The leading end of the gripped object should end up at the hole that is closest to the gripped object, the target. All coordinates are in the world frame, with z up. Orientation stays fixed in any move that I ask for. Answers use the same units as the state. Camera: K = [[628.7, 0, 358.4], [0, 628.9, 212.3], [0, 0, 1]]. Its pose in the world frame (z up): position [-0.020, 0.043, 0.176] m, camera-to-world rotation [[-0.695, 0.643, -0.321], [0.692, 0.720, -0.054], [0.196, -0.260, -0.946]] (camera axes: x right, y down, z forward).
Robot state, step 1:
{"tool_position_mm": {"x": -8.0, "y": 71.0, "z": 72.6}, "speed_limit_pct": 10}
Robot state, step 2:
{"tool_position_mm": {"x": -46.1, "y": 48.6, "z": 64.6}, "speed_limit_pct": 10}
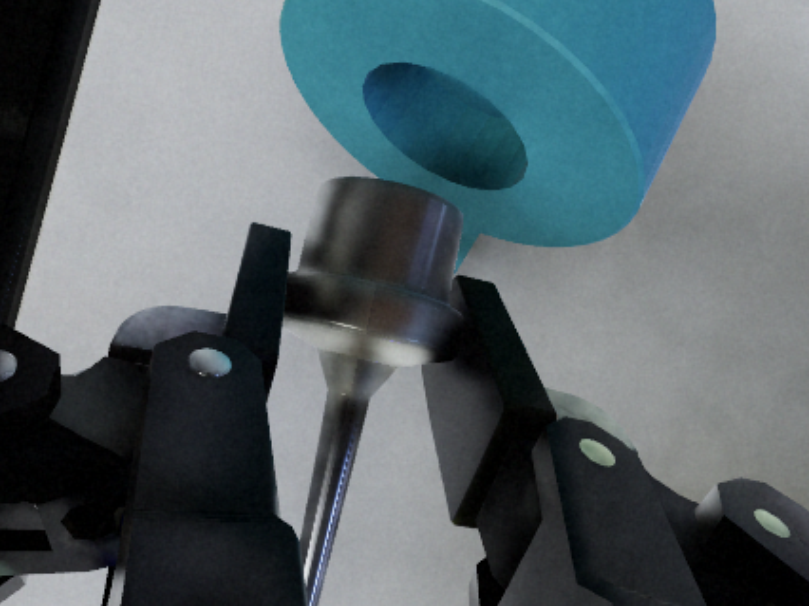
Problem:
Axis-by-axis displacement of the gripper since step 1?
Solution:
{"x": -38.1, "y": -22.4, "z": -8.0}
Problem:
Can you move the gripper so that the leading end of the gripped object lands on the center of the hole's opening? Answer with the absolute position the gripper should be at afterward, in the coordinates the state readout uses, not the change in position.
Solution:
{"x": -64.0, "y": 45.4, "z": 61.9}
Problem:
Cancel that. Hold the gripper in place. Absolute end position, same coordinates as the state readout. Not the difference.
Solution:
{"x": -46.1, "y": 48.6, "z": 64.6}
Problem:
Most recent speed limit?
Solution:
10%
